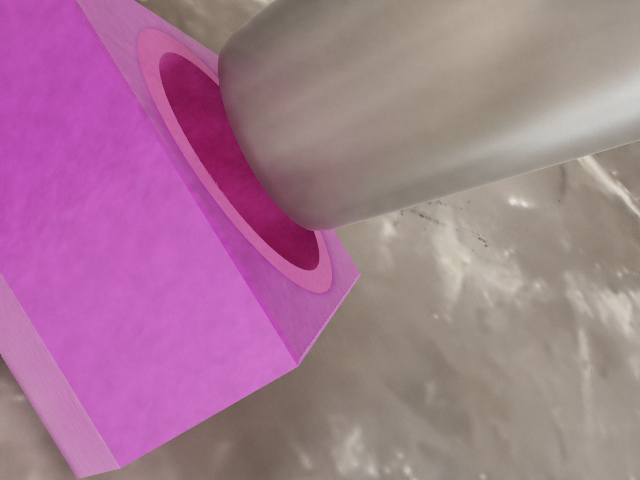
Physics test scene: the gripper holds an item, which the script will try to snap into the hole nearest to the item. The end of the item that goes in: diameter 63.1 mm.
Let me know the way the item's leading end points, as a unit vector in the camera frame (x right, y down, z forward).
[-0.86, 0.35, 0.37]
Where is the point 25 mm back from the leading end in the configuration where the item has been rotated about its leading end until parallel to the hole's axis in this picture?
(353, 86)
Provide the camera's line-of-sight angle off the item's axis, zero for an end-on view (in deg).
69.0°
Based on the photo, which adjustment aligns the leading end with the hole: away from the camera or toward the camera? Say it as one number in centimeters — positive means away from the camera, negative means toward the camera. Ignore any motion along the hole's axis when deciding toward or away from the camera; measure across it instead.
-1.02
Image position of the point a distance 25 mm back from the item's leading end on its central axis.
(357, 98)
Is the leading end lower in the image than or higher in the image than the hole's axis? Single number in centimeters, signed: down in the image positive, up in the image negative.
-0.08
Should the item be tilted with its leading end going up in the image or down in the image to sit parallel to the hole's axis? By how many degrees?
Down, 7.5°
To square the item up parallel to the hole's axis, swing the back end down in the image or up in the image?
Up
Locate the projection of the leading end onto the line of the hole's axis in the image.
(275, 144)
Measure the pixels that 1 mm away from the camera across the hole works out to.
0.9
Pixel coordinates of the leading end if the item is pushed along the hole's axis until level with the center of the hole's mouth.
(254, 155)
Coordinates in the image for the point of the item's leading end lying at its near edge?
(240, 160)
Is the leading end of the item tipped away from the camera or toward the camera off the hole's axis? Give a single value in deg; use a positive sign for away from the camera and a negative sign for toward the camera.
11.4
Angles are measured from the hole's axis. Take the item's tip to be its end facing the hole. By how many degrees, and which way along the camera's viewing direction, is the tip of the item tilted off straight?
11.4° away from the camera
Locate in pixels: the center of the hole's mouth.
(248, 162)
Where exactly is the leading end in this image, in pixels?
(279, 137)
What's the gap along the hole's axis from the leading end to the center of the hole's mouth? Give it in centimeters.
0.88 cm
